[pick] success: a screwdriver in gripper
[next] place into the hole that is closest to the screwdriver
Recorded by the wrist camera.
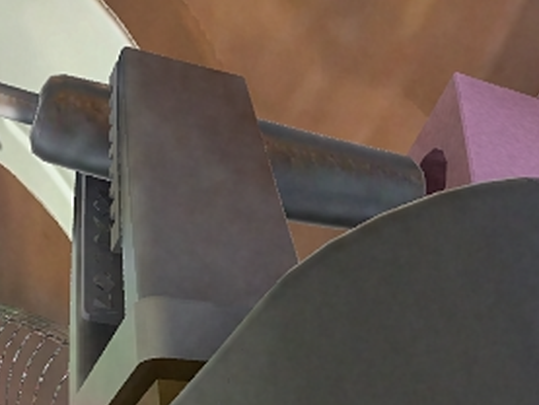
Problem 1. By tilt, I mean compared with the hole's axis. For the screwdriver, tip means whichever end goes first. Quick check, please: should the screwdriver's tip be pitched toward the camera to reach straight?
Yes
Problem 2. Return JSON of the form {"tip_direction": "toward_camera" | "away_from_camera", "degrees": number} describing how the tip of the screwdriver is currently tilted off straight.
{"tip_direction": "away_from_camera", "degrees": 16}
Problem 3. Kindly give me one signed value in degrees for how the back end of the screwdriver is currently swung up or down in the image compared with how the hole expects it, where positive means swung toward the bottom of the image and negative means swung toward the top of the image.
+5°
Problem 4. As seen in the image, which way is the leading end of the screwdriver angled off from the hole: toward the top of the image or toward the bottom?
top
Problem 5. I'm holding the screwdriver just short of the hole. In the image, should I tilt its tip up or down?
Down
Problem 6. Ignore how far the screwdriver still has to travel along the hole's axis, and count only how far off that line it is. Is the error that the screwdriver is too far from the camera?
Yes
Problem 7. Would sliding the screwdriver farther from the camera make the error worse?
Yes
